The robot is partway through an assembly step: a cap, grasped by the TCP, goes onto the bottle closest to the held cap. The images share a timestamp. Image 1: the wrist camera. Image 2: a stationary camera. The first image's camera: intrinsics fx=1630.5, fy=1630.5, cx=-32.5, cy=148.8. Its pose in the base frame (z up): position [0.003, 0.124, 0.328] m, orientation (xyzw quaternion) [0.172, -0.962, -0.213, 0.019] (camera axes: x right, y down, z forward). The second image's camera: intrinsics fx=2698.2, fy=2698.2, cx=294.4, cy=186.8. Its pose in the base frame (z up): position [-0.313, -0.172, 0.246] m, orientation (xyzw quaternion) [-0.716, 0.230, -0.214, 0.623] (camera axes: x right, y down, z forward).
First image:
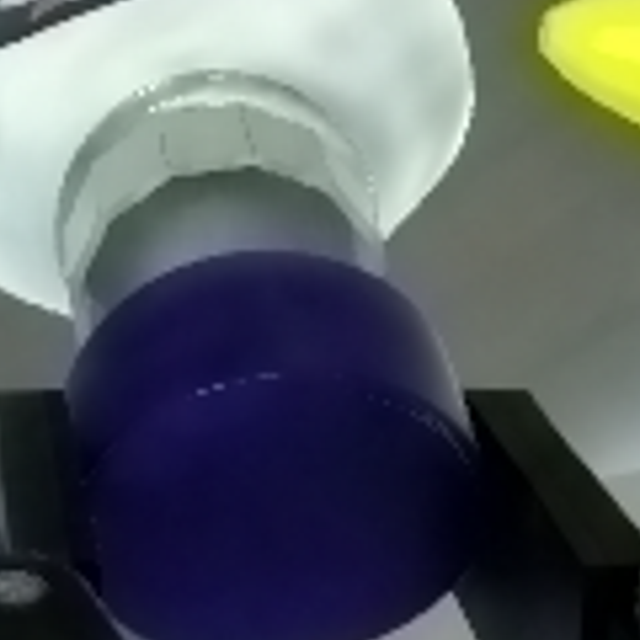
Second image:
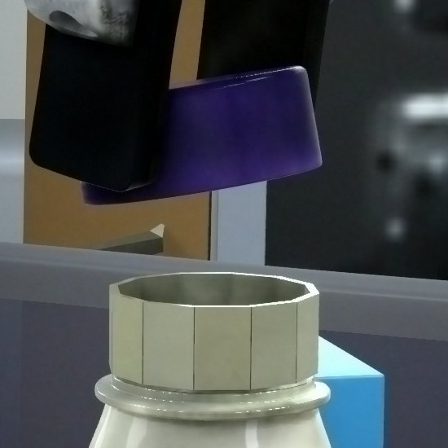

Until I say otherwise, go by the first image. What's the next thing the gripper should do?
Tilt the cap's back end 11 degrees nearer to the camera, pivoting on its leading end. Move the cap 2 mm nearer to the camera. Then slide it straight on.
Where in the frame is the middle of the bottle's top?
[229, 300]
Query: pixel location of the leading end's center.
[250, 402]
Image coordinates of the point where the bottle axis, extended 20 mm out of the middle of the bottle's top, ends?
[250, 398]
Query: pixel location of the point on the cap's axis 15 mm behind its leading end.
[274, 513]
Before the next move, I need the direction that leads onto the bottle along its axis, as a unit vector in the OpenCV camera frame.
[0.04, -0.42, 0.91]
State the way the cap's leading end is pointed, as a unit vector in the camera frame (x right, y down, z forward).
[-0.01, -0.58, 0.81]
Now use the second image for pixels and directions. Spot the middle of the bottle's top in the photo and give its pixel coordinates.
[213, 288]
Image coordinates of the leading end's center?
[204, 185]
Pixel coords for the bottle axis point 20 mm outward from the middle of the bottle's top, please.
[215, 173]
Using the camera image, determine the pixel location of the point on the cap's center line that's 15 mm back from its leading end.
[189, 99]
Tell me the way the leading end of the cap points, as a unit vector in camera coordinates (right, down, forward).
[0.17, 0.98, 0.06]
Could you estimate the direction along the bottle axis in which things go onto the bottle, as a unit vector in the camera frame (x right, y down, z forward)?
[-0.02, 0.99, 0.13]
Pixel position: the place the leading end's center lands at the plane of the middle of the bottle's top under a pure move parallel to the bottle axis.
[202, 287]
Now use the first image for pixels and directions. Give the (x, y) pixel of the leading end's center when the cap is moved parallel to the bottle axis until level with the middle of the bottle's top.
[231, 315]
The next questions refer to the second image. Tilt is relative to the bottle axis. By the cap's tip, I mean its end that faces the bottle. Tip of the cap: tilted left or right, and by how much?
Right by 11°
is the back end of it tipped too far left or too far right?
left
